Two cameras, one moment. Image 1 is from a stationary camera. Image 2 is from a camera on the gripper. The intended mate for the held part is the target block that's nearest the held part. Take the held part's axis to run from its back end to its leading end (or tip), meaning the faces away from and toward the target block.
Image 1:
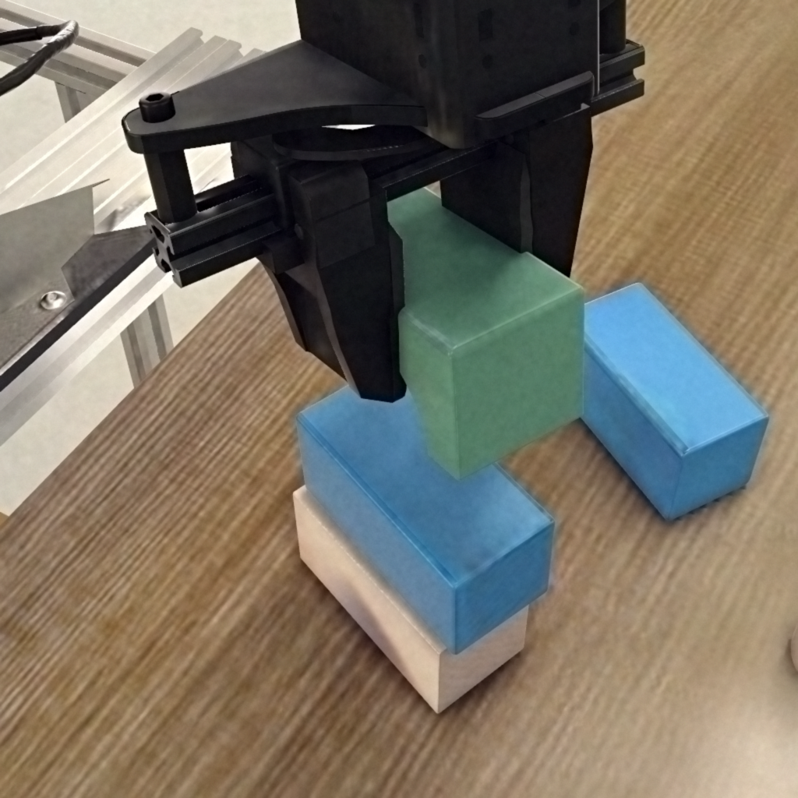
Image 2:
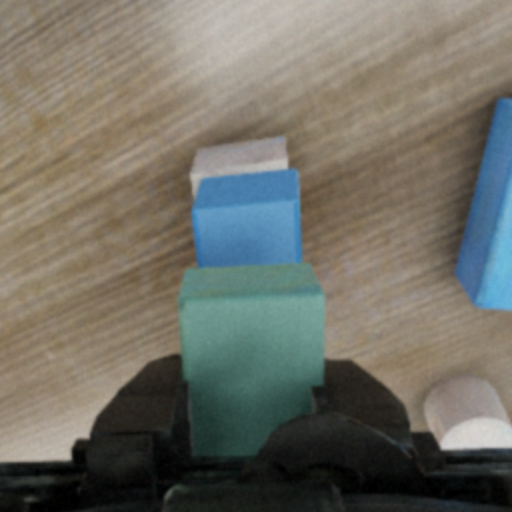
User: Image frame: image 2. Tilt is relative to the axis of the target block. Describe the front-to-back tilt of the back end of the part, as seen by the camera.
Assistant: Leaning toward the camera

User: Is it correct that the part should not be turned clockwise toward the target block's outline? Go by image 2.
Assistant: Yes

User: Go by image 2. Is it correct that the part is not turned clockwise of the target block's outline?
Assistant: No

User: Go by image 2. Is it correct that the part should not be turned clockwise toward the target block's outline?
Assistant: Yes

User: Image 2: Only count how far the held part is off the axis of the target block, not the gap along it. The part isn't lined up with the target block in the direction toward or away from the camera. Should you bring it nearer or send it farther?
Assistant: Nearer
